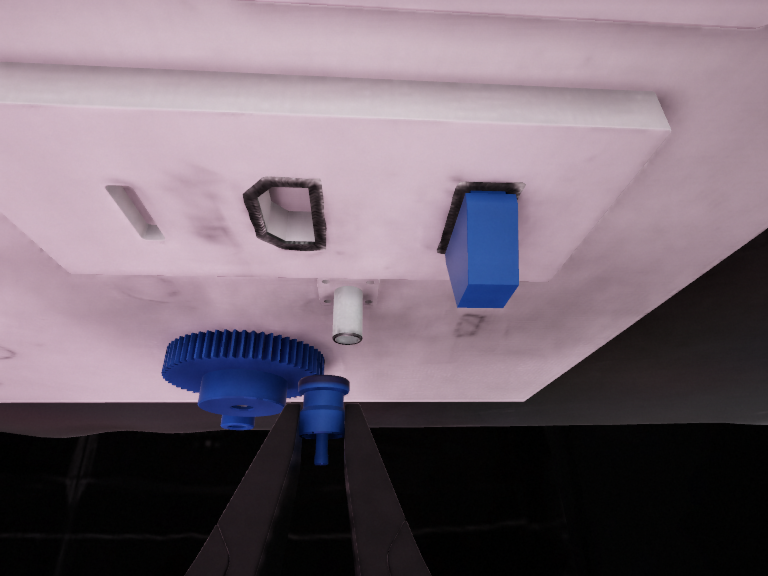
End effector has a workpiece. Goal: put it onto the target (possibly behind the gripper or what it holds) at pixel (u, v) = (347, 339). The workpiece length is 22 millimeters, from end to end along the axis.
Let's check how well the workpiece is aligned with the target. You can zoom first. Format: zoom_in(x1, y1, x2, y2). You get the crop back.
zoom_in(210, 290, 420, 500)
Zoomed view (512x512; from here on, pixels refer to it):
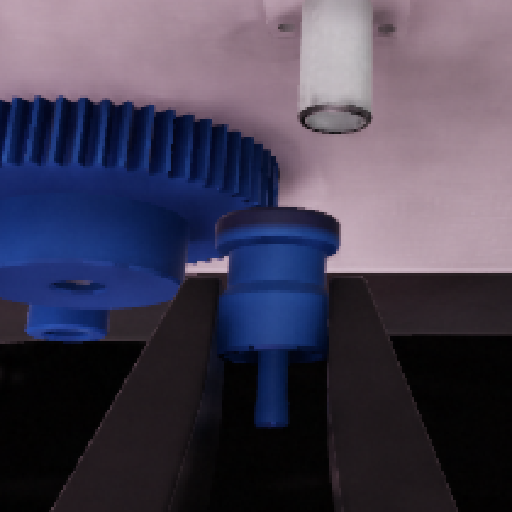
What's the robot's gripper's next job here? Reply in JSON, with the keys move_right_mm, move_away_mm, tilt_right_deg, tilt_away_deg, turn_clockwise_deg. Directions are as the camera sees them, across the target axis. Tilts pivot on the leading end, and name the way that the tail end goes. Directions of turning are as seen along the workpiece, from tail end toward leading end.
{"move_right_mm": 6.0, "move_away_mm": -8.4, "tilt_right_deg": 0, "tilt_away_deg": -2, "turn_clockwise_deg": 0}
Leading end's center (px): (278, 221)
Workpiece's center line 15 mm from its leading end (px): (273, 356)
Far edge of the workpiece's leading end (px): (279, 235)
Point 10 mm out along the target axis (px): (333, 207)
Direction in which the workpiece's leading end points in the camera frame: [-0.02, -0.90, 0.43]
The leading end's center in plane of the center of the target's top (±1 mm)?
No
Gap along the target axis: 9.2 mm
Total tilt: 2 deg
